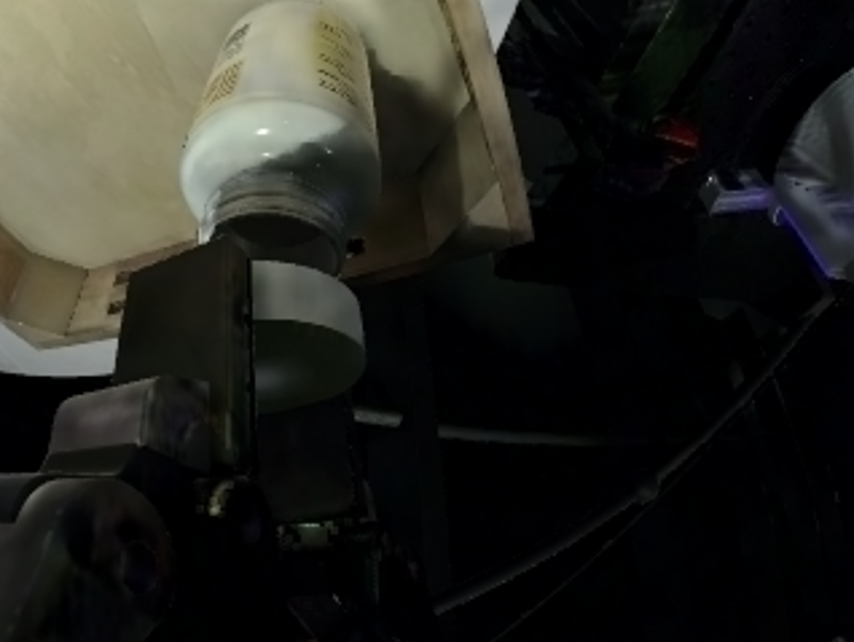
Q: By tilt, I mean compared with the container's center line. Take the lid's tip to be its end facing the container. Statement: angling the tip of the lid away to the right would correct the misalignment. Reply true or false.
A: true
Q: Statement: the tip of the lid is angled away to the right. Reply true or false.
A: false
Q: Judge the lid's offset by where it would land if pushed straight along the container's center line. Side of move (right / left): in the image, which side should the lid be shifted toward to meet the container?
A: Right
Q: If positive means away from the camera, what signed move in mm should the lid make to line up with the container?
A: +10 mm
